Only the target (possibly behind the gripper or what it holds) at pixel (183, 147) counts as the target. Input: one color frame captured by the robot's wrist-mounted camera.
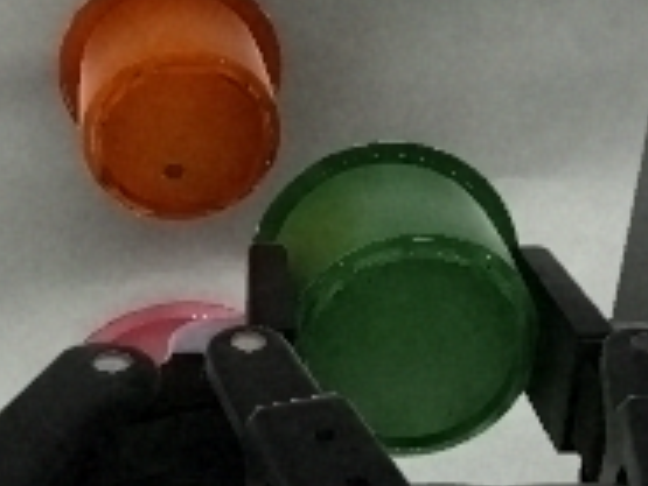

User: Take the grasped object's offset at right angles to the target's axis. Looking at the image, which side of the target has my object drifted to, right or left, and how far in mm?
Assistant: Right, 32.1 mm
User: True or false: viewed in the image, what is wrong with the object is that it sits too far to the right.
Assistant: True
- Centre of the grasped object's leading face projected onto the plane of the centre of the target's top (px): [359, 210]
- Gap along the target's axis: 20.6 mm
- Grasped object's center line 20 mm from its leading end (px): [398, 312]
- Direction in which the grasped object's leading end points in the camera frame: [-0.03, -0.39, 0.92]
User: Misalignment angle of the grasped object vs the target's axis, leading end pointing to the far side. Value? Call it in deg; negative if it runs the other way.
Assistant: 17
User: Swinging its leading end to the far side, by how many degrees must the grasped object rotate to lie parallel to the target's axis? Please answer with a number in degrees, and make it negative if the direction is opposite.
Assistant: -17
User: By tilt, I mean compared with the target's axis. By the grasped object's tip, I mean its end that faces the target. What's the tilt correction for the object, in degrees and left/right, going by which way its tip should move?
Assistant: 3° left
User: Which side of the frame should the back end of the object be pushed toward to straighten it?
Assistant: Right
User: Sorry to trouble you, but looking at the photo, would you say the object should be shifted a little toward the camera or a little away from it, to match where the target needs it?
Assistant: toward
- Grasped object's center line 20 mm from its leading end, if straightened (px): [409, 336]
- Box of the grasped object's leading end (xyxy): [248, 139, 515, 383]
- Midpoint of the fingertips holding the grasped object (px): [391, 286]
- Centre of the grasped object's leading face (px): [382, 268]
